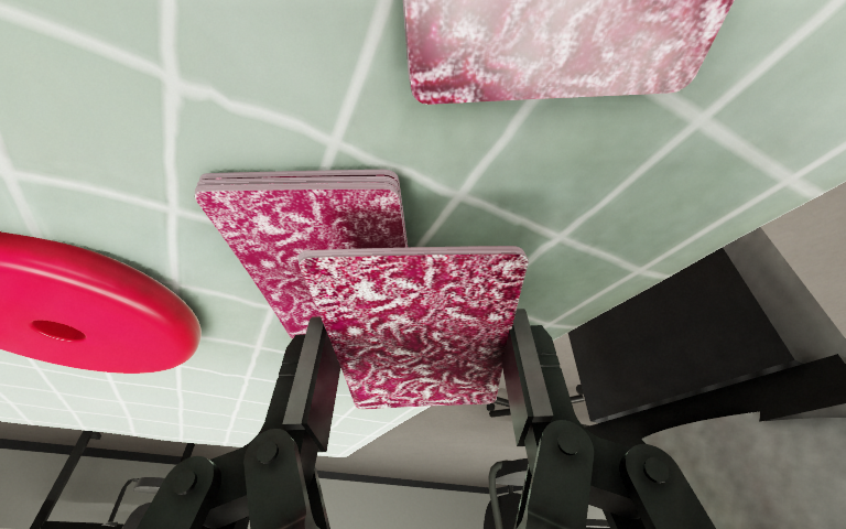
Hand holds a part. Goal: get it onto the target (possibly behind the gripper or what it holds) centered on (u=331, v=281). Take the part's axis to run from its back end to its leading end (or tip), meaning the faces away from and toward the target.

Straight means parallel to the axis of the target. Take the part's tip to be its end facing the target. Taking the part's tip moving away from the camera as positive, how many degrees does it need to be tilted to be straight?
-6°

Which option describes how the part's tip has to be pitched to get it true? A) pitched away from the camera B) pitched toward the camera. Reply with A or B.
B

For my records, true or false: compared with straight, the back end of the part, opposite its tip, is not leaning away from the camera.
True

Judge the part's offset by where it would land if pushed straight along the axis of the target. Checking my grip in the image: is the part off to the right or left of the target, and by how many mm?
Right, 33 mm

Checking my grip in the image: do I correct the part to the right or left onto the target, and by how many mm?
Left, 33 mm

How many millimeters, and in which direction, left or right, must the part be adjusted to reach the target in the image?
33 mm, left
